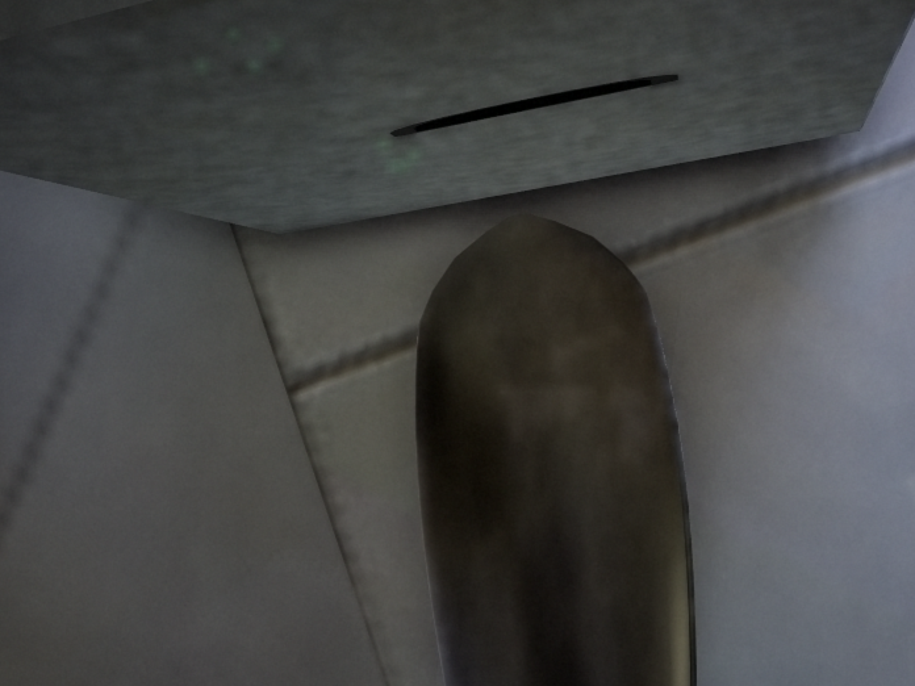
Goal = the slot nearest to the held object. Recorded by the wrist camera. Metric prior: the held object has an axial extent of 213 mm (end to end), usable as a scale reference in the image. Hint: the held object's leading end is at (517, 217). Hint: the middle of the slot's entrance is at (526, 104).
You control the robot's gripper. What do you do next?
Tilt the held object's tail end 8.0° farther from the camera, pivoting on its leading end. Move the held object 2.0 mm right and 7.0 mm farther from the camera. Then slide it straight in.
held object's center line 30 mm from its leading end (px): (559, 595)
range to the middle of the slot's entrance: 9.0 cm
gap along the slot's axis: 11.0 mm
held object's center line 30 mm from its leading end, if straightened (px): (564, 586)
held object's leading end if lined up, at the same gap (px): (542, 226)
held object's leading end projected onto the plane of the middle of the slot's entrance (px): (500, 85)
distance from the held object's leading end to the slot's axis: 7.3 mm
